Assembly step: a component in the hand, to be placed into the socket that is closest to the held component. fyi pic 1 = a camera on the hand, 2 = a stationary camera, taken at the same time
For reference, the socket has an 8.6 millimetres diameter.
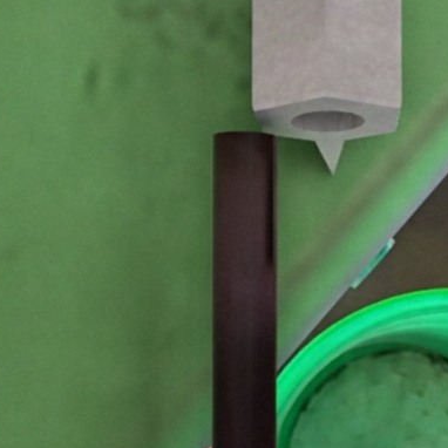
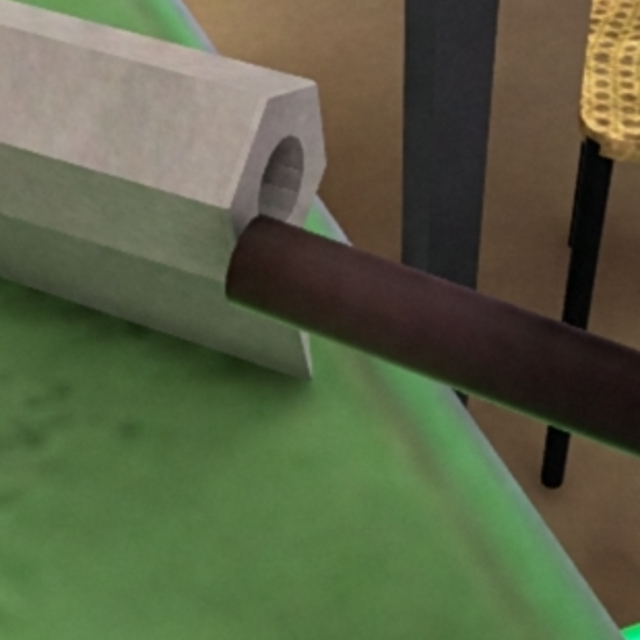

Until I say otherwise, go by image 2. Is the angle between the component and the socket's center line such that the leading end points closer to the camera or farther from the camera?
Closer
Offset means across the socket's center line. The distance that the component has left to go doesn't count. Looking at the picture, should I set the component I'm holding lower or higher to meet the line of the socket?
higher
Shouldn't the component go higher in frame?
Yes
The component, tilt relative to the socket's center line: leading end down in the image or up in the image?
Up
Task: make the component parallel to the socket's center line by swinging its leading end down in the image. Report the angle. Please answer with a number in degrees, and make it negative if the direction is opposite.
3
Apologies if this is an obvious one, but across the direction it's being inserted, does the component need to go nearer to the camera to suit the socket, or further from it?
further
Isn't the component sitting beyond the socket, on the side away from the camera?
No
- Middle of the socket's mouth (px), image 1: (327,121)
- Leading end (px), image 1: (244,137)
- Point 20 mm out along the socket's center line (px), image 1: (327,295)
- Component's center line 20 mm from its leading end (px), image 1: (244,311)
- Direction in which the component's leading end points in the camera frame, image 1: [0.01, -1.00, -0.06]
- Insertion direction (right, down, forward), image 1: [0.00, -1.00, 0.02]
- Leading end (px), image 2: (248,259)
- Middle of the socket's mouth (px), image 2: (281,184)
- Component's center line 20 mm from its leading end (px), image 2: (483,346)
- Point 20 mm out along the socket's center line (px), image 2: (504,248)
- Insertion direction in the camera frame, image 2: [-0.93, -0.29, 0.21]
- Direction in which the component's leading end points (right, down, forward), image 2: [-0.93, -0.35, 0.15]
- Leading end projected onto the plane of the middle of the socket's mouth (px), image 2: (226,252)
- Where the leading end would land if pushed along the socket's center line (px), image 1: (244,120)
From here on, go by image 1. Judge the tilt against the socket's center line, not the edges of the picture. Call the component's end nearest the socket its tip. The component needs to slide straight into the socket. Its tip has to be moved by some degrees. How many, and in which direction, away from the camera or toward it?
5 degrees, away from the camera.
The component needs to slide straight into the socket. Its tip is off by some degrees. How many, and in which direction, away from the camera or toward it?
5 degrees, toward the camera.
